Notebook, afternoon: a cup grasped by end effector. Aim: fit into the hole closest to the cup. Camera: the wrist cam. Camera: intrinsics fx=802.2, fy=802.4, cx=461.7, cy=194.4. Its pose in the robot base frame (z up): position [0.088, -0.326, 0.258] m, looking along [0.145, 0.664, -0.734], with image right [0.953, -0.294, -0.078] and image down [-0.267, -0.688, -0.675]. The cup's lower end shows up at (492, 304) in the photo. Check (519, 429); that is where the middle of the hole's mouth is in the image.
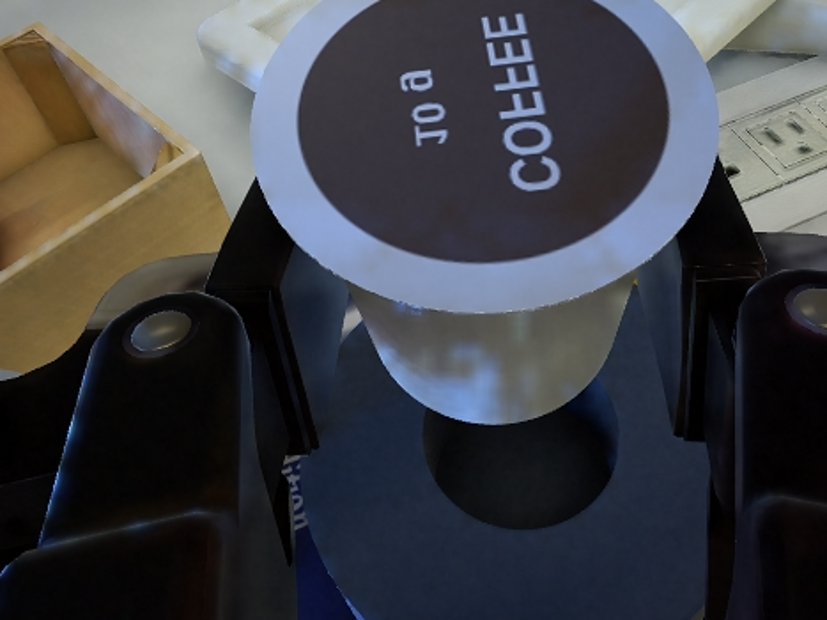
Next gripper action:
Tilt the cup's back end 8° away from the viewer, pivoting on its leading end. Move the cup 3.4 mm to the right and 14.1 mm away from the viewer. Then slide it straight in.
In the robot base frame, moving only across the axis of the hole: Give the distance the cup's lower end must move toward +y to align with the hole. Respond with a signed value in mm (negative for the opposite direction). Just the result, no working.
12.7
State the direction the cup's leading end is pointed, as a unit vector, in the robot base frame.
[0.03, 0.15, -0.99]
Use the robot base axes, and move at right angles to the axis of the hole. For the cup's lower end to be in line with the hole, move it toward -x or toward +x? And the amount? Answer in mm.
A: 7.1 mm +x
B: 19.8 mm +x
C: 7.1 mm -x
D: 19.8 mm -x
A
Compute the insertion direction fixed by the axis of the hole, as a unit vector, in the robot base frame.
[0.00, 0.00, -1.00]
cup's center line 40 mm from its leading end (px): (483, 141)
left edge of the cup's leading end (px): (369, 311)
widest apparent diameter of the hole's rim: 198 px
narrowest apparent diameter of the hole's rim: 185 px
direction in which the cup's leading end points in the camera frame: [0.06, 0.56, 0.83]
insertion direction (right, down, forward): [0.08, 0.67, 0.73]
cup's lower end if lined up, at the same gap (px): (509, 231)
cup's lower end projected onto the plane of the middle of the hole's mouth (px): (509, 491)
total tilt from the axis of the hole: 8°
